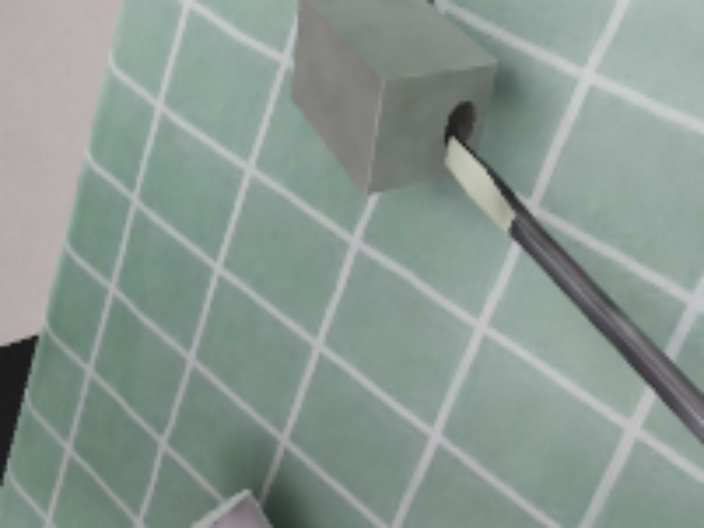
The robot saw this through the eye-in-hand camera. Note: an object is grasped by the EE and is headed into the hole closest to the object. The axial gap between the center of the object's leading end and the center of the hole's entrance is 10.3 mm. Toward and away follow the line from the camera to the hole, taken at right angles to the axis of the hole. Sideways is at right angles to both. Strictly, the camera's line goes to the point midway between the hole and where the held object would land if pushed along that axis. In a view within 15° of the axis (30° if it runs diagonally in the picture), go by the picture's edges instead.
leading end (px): (449, 149)
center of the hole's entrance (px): (460, 125)
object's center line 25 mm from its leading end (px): (516, 220)
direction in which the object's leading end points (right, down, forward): [-0.53, -0.53, 0.66]
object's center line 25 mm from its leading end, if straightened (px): (515, 218)
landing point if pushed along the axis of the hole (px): (426, 124)
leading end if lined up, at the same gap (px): (484, 149)

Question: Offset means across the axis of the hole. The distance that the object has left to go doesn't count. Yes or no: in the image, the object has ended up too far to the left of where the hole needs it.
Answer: Yes

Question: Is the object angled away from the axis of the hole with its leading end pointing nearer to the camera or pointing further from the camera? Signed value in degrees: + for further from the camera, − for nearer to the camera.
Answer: -1

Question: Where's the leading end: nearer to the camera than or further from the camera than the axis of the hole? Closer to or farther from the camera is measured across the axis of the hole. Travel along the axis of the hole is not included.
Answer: nearer

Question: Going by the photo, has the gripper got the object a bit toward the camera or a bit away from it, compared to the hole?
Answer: A bit toward the camera, 8.5 mm.
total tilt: 1 degree
